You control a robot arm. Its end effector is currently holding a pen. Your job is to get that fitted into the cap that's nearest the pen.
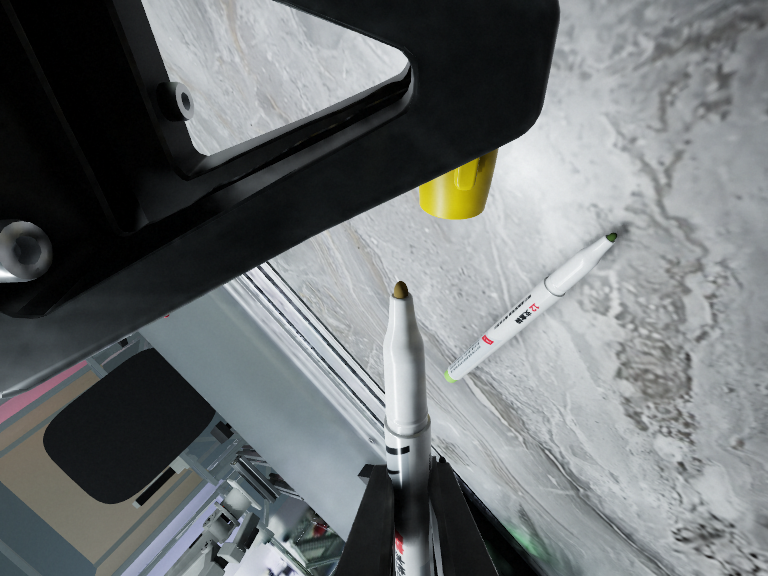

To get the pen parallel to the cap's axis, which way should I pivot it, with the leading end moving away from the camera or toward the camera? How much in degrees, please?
toward, 13 deg
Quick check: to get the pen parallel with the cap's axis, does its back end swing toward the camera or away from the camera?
away
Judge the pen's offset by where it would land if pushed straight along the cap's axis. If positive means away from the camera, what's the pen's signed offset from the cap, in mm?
-6.5 mm
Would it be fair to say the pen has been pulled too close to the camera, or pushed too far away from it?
pulled
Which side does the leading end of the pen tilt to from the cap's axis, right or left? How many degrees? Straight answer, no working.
left, 5 deg
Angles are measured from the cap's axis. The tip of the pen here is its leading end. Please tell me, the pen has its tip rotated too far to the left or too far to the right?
Too far to the left.
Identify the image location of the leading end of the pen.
(400, 281)
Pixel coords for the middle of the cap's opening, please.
(451, 204)
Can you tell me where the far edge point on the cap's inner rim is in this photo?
(451, 191)
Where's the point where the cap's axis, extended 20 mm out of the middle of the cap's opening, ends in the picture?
(441, 295)
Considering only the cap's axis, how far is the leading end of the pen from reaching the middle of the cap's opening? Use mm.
12.0 mm
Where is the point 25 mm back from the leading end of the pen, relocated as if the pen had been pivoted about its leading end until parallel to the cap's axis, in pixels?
(398, 371)
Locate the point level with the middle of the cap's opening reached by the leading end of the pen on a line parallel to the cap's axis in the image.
(401, 221)
